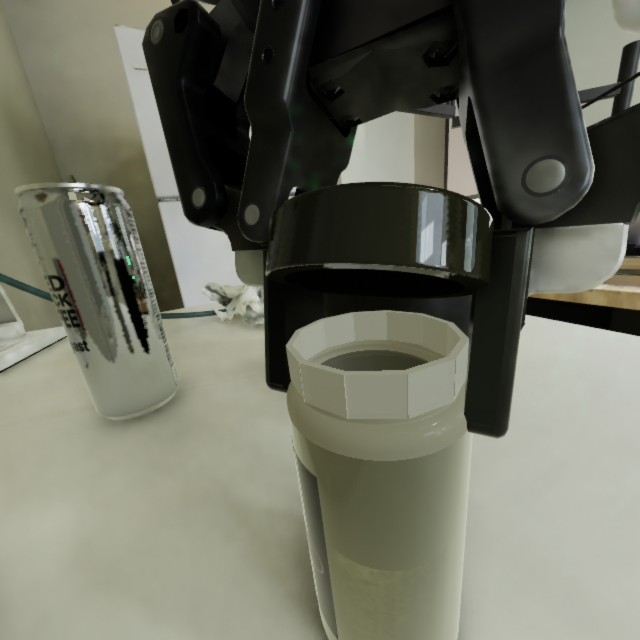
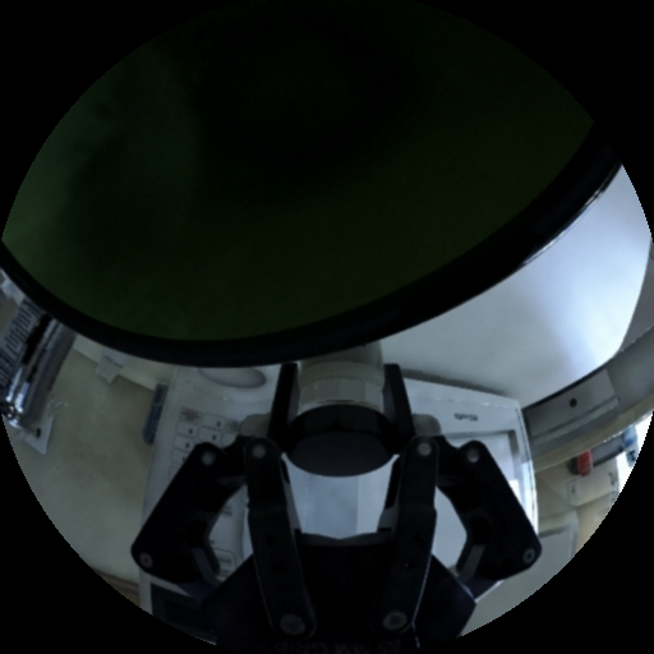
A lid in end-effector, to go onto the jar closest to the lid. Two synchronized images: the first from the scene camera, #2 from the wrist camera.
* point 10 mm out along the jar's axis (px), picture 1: [369, 290]
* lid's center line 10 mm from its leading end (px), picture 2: [340, 455]
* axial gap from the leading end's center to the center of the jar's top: 10.7 mm
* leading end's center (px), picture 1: [369, 286]
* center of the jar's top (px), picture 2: [341, 412]
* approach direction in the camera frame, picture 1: [0.10, 0.95, 0.29]
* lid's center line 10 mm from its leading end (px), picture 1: [373, 240]
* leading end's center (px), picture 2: [340, 435]
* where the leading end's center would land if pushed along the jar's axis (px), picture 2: [340, 412]
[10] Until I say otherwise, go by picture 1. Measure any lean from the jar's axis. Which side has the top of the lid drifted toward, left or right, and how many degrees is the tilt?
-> Right, 7.3°
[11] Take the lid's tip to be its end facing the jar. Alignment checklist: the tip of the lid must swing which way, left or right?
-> right
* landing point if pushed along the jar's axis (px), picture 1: [371, 332]
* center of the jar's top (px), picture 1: [371, 333]
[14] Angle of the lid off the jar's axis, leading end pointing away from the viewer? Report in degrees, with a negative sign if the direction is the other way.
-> -19.2
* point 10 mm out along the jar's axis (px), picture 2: [340, 433]
